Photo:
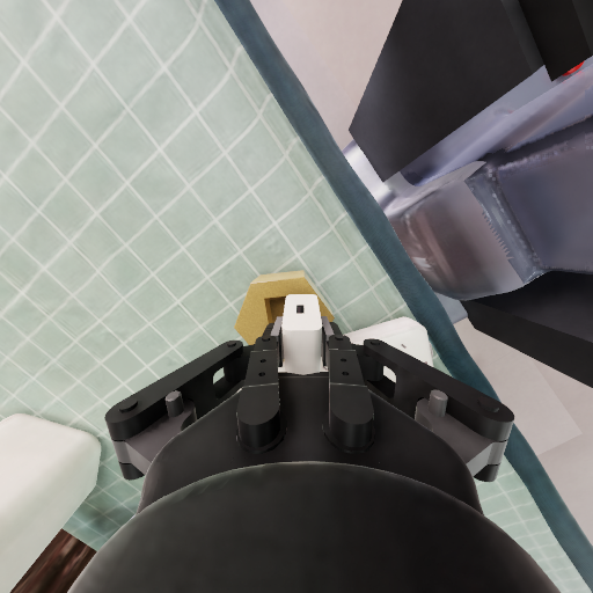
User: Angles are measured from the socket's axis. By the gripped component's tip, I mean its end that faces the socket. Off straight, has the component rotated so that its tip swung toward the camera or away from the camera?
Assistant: Toward the camera

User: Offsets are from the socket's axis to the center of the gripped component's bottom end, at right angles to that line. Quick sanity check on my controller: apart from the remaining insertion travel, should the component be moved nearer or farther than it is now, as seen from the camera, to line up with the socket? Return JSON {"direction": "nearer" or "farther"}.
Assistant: {"direction": "farther"}

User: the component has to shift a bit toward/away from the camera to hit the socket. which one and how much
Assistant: away, 9 mm

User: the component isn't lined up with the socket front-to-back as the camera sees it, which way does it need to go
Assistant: back, away from the camera

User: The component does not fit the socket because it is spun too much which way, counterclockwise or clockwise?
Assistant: clockwise

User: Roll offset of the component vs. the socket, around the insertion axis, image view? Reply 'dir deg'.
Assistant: cw 5

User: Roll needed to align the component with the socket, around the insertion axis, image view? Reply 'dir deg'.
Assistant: ccw 5

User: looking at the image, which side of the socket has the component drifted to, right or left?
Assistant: right
